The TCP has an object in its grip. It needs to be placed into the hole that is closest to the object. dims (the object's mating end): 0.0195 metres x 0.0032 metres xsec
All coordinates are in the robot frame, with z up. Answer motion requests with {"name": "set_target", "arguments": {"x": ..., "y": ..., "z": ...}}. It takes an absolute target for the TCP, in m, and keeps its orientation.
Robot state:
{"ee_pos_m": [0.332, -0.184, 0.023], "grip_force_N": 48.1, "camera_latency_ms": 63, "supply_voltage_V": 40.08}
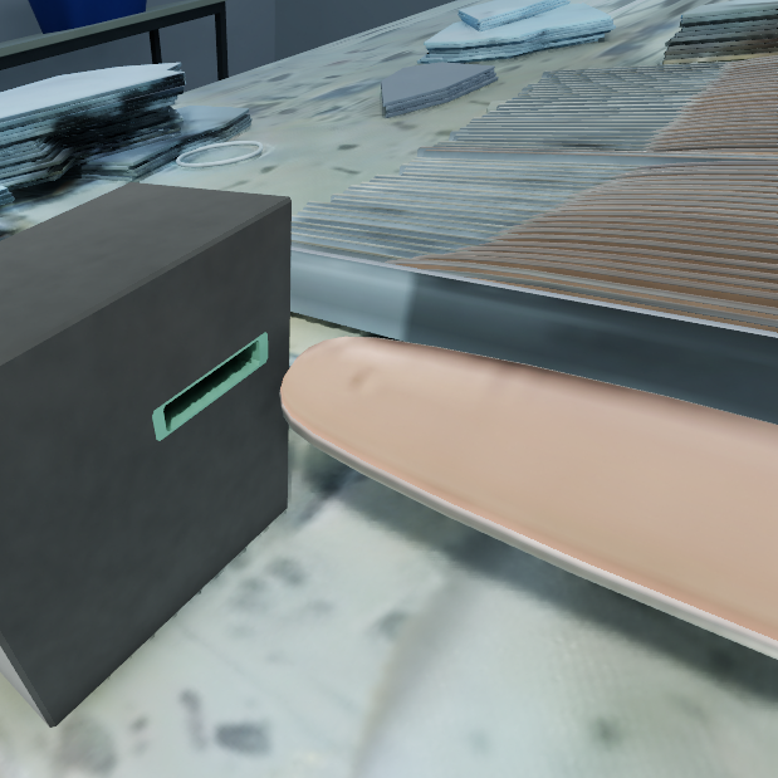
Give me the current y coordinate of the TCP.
-0.184
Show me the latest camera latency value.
63 ms
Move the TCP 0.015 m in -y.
{"name": "set_target", "arguments": {"x": 0.332, "y": -0.199, "z": 0.023}}
